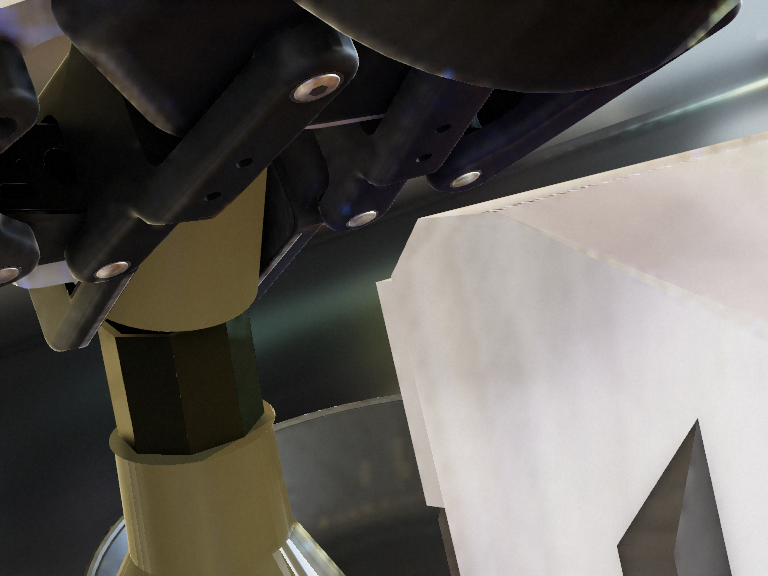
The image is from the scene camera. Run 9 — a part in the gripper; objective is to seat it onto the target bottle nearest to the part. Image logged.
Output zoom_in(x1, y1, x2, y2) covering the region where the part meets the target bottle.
zoom_in(50, 170, 300, 420)
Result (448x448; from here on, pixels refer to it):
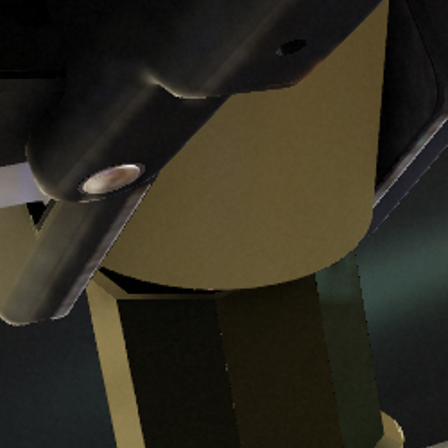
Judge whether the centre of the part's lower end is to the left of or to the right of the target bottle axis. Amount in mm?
0 mm
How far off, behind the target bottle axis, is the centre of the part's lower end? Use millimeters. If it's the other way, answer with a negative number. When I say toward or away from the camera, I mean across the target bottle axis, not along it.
1
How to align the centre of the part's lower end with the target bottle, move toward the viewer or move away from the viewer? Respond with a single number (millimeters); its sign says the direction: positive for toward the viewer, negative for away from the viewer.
1
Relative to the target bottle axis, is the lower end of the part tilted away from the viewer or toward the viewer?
Away
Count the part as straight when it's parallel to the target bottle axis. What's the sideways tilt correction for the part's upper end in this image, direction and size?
Left, 10°
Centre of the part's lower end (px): x=210, y=205
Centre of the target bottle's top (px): x=218, y=251
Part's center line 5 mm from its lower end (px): x=212, y=161
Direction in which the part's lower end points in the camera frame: [-0.11, 0.85, 0.51]
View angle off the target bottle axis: 71°
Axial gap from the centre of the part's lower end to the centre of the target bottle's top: 5 mm
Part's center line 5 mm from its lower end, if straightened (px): x=201, y=157
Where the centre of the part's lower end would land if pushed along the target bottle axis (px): x=218, y=249
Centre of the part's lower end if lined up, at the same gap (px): x=210, y=207
